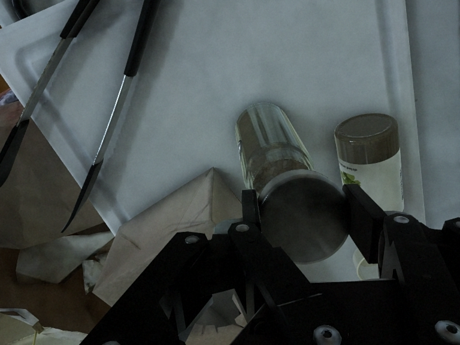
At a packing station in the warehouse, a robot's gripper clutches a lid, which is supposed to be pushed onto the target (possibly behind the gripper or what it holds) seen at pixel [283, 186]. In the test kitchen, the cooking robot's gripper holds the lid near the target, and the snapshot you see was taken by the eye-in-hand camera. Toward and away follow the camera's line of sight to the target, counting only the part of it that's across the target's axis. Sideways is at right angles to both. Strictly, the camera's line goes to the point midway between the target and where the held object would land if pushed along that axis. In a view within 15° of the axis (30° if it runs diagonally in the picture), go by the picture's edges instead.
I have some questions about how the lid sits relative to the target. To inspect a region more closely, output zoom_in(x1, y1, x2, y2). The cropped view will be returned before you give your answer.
zoom_in(200, 120, 360, 280)
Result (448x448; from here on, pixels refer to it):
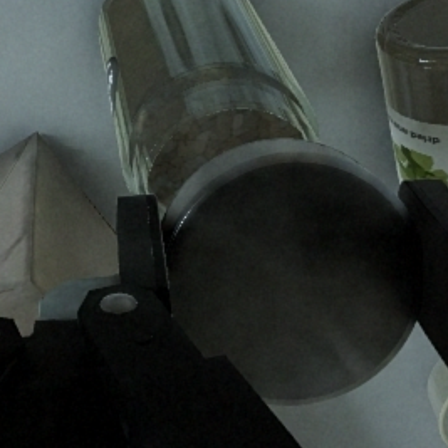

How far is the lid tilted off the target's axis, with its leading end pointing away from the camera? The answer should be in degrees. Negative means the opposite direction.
19

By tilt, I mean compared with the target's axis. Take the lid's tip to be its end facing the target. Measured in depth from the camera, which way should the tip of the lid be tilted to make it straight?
Toward the camera

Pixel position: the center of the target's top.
[232, 186]

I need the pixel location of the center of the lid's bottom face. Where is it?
[278, 260]

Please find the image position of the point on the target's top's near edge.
[202, 108]

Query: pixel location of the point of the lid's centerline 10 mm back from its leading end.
[289, 278]

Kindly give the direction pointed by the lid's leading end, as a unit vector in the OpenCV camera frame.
[0.01, -0.18, 0.98]

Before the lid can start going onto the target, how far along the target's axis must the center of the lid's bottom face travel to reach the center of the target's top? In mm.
26.4 mm

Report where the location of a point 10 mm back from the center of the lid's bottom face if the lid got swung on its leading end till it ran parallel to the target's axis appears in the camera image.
[292, 295]

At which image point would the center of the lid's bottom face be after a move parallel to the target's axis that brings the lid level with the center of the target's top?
[248, 183]
